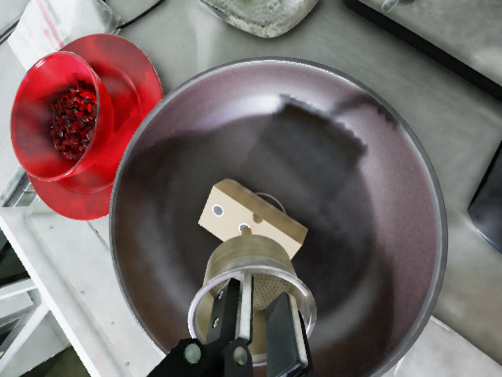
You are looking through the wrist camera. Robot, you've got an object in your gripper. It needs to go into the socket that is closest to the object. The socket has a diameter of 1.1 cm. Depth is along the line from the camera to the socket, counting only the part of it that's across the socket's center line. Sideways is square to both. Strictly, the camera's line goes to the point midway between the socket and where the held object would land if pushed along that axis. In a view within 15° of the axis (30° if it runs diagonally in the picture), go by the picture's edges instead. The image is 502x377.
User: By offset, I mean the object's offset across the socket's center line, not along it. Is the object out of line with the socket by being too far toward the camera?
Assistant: Yes

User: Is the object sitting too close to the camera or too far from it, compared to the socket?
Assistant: Too close

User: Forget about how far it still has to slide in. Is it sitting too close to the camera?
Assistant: Yes

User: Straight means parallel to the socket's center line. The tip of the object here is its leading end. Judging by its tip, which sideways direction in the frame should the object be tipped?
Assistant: Right

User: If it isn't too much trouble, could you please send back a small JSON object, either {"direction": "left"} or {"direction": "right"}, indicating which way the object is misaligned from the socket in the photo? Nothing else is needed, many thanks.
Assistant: {"direction": "right"}

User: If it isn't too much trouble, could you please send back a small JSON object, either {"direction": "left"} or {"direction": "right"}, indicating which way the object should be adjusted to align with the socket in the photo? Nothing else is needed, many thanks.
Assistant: {"direction": "left"}

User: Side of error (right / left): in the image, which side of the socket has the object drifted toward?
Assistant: Right

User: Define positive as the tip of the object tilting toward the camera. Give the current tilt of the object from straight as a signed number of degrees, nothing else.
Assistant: -18
